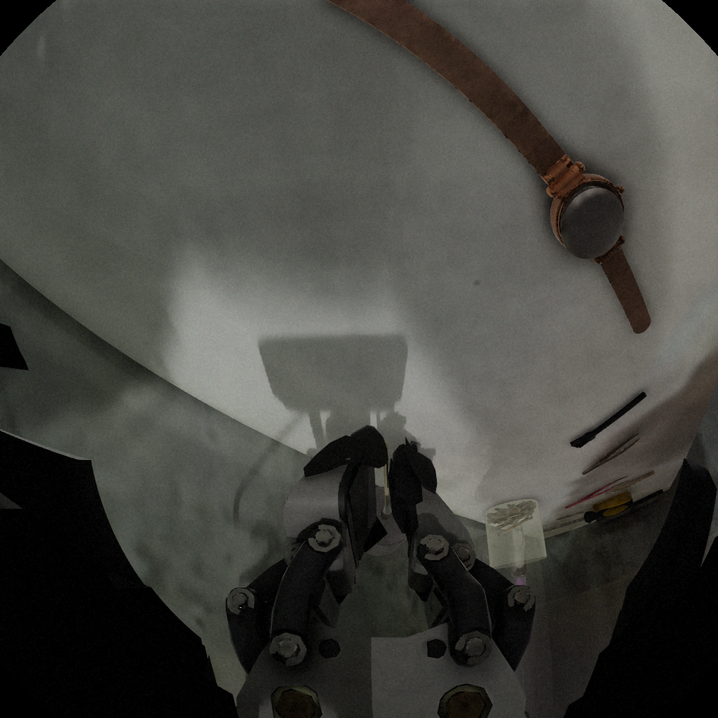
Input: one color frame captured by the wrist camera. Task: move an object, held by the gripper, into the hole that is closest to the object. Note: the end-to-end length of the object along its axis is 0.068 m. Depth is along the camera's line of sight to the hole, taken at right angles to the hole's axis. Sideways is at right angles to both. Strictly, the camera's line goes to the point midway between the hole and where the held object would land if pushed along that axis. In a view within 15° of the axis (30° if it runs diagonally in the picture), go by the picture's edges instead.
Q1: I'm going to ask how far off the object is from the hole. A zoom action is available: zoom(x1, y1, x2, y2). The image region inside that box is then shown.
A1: zoom(330, 470, 430, 570)
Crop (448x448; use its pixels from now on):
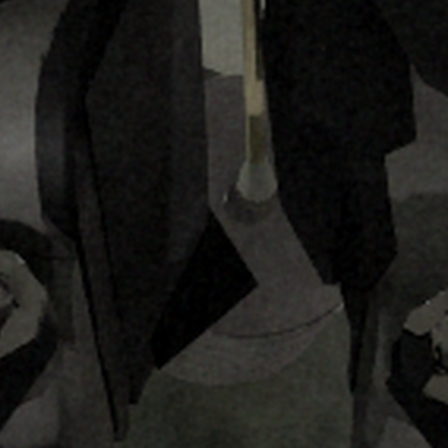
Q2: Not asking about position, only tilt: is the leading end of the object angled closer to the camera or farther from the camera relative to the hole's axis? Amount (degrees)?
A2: 6.8° closer
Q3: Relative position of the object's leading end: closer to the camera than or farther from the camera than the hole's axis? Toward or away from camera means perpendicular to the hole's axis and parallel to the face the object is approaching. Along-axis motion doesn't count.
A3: Closer
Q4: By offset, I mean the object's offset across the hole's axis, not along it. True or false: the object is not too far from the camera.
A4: True
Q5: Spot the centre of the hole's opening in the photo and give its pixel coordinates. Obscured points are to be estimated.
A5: (247, 202)
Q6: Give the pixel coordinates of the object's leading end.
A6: (257, 201)
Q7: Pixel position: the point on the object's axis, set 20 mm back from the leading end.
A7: (255, 131)
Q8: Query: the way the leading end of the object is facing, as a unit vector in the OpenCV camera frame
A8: [0.08, 0.79, 0.61]
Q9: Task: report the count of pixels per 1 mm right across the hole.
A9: 7.2
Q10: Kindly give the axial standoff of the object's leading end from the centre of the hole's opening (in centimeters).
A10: 1.88
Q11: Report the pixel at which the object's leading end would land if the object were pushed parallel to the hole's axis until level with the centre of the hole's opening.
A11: (243, 234)
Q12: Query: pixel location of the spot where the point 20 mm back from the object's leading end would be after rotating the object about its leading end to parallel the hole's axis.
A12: (275, 157)
